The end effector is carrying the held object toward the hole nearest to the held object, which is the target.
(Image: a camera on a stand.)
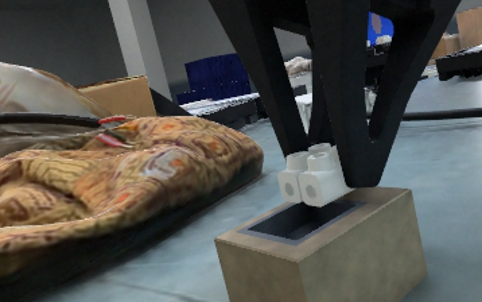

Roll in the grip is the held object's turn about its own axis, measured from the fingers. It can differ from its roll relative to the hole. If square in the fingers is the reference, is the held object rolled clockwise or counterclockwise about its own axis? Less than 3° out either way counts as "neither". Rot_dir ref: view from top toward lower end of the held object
Clockwise
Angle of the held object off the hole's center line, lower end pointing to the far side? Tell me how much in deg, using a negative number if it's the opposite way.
0
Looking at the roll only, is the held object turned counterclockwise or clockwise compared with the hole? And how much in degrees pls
Clockwise, 2°
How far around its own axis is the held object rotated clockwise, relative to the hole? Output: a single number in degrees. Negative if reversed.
+2
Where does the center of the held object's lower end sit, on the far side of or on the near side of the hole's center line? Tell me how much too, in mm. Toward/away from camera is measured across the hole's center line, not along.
Far side, 9.2 mm
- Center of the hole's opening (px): (301, 217)
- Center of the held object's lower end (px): (327, 191)
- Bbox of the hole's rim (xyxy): [246, 199, 357, 240]
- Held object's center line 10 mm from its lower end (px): (321, 163)
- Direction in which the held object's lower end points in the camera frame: [0.21, 0.97, 0.13]
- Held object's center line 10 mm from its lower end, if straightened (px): (321, 163)
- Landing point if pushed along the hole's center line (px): (330, 201)
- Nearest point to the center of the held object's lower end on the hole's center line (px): (299, 206)
